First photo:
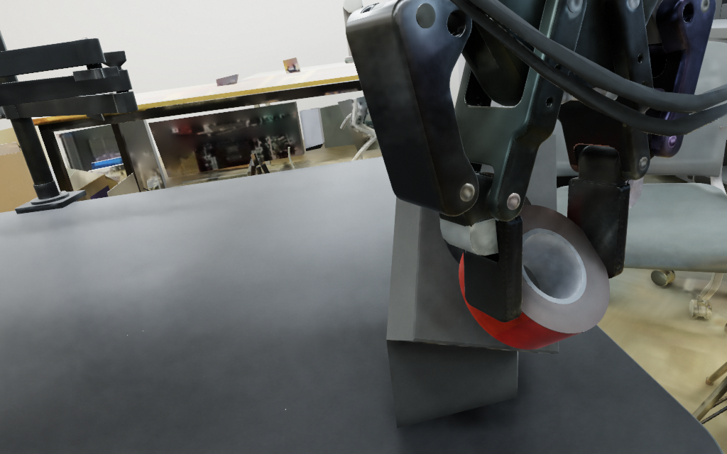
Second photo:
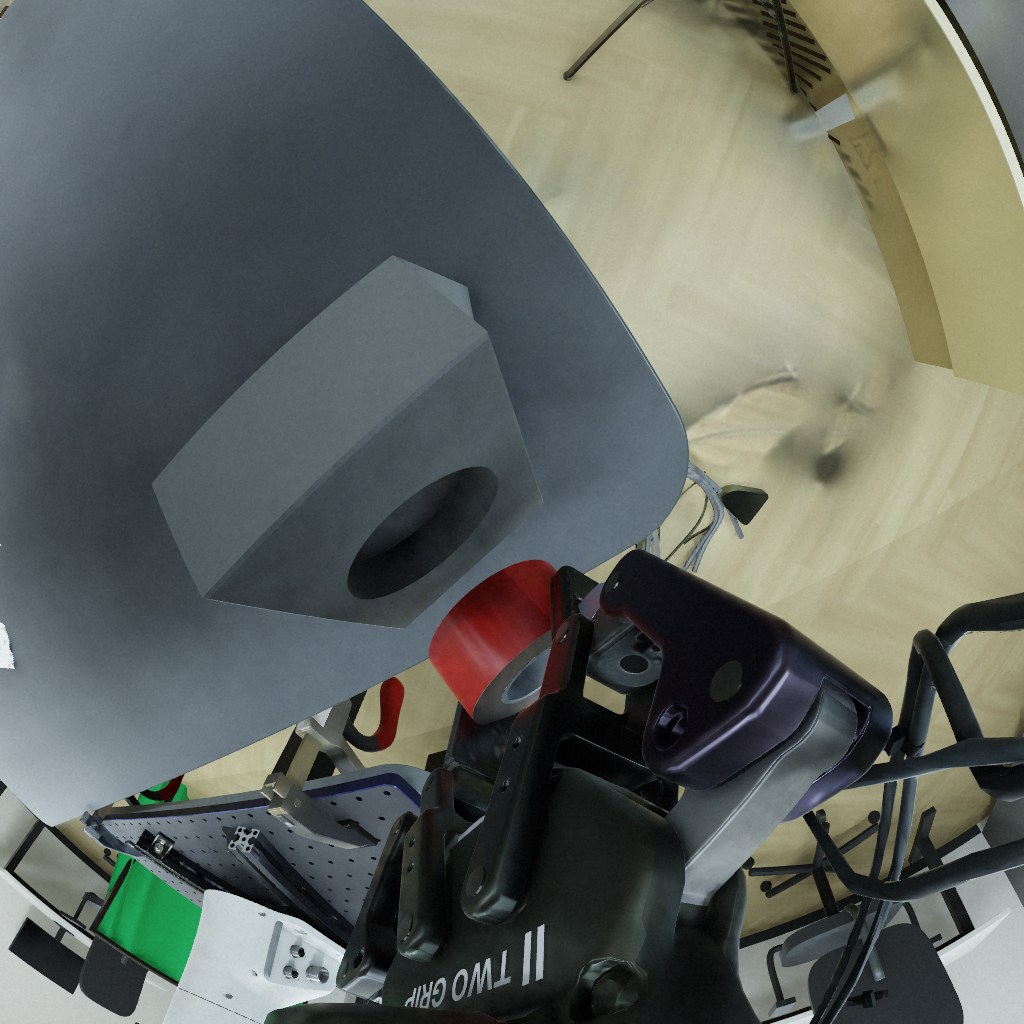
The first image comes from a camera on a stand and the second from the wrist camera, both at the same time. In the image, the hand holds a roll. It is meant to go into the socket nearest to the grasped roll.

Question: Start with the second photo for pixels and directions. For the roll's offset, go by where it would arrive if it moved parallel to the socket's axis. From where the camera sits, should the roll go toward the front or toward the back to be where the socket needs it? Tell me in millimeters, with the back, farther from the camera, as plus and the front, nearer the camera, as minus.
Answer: -32.7 mm
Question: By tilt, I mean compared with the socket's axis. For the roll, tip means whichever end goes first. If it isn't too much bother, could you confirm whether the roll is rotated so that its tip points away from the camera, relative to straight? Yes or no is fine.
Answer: Yes
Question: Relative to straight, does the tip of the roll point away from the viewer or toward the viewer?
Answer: away
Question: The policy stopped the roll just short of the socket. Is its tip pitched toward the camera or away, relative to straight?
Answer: Its tip is pitched away from the camera.
